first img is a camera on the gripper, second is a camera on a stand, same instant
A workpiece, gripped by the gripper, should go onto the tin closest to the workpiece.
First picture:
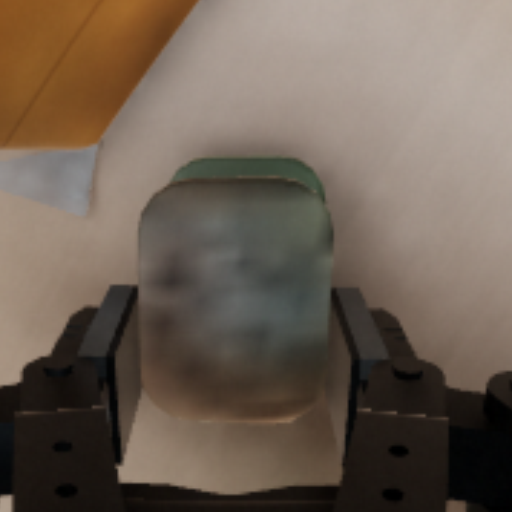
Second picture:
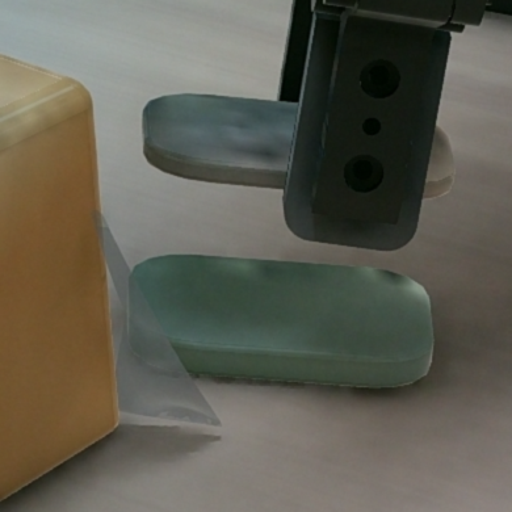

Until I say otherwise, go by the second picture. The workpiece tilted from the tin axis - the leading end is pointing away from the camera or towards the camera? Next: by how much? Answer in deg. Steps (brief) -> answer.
If it were straight, the workpiece would be seen about 69° from end-on
It's seen about 72° from end-on
Its tail end leans 72 - 69 = 3° away from the camera, so its leading end points towards the camera
Final answer: Towards, 3 degrees
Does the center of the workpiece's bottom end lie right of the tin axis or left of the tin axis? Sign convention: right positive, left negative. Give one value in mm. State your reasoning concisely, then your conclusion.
Leading end at (297, 156), tin at (281, 303)
Gap along the axis ≈ 27.6 mm
Pushed straight on, it lands at (282, 304)
Its miss has a component of 0.6 px right
Scale that way ≈ 5.76 px/mm
Offset = 0.6 / 5.76 = 0.1 mm
Final answer: 0.1
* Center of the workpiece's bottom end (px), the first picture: (233, 302)
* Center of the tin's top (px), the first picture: (243, 266)
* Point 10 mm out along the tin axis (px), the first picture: (240, 277)
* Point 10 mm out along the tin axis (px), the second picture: (286, 250)
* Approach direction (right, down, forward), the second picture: [-0.11, 0.91, 0.39]
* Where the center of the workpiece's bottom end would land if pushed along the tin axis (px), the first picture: (242, 266)
